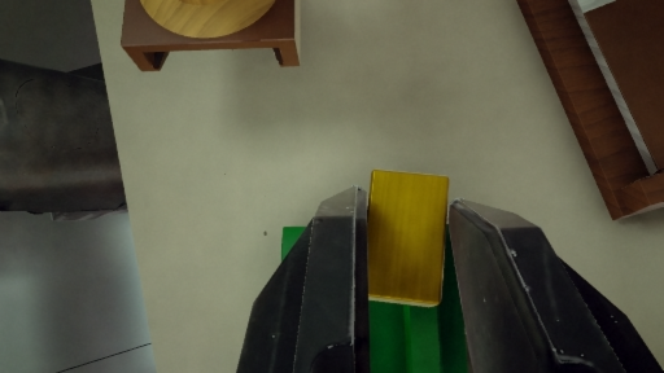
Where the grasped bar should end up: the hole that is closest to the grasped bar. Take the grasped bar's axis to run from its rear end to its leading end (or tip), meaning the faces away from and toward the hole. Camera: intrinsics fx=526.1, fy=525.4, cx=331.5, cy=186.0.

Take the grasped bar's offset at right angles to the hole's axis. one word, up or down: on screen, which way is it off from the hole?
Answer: up
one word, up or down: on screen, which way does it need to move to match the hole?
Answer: down
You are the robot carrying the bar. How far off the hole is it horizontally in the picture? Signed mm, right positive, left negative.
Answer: +6.6 mm
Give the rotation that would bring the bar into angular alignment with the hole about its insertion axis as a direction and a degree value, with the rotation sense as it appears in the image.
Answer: anticlockwise 7.5 deg
